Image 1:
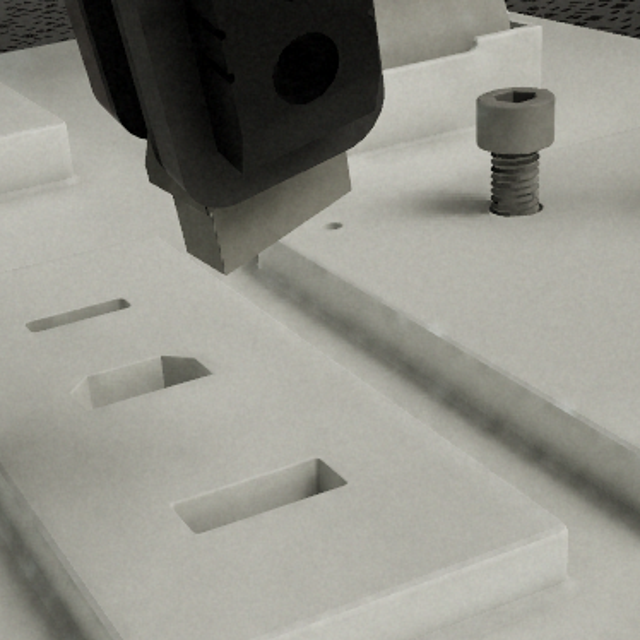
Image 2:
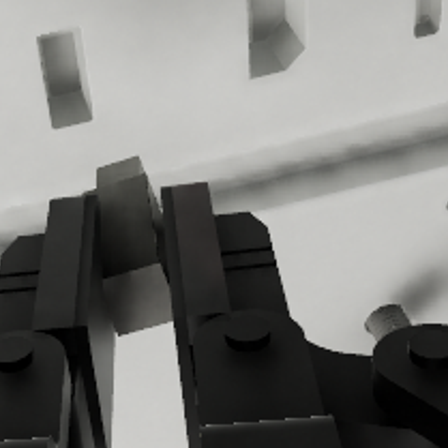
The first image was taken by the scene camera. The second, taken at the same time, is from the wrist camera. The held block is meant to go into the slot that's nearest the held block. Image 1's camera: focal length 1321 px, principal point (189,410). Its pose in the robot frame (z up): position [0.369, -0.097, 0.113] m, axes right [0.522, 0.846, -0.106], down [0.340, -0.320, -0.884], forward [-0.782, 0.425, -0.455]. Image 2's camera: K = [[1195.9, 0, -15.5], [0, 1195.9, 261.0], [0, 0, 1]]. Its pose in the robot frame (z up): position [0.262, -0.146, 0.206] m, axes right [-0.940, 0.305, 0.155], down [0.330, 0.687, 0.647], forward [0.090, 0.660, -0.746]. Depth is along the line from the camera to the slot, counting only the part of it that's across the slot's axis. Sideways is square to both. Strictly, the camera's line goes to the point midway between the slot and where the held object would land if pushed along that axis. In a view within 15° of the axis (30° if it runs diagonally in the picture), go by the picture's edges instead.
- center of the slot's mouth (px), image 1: (258,493)
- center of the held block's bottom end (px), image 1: (270,220)
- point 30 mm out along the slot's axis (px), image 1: (235,249)
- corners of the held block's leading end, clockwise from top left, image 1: (186,251), (310,169), (352,189), (226,276)
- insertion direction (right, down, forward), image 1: [0.11, 0.88, 0.46]
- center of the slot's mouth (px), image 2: (66,80)
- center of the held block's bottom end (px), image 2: (137,211)
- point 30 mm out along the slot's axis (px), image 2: (106,184)
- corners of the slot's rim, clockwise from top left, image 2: (36,37), (80,26), (94,120), (52,130)
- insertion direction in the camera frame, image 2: [-0.16, -0.65, 0.75]
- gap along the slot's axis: 31 mm
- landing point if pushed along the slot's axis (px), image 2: (93,103)
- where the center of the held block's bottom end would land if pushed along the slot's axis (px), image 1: (290,463)

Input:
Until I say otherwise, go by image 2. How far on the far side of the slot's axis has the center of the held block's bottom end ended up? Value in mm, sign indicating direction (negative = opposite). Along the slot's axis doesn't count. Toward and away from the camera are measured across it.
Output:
7

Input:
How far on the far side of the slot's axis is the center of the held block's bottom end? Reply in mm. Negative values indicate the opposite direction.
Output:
7

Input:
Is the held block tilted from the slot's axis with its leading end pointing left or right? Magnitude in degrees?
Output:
right, 10°

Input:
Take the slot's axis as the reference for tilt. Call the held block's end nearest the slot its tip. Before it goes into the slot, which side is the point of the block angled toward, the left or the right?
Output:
It's angled toward the right.

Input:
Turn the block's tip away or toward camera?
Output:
toward

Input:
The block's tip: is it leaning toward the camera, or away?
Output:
away

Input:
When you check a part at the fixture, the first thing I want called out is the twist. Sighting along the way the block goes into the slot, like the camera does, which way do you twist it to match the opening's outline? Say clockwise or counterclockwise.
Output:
clockwise

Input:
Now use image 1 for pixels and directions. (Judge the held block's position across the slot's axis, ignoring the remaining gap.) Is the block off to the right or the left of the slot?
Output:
It's off to the right.
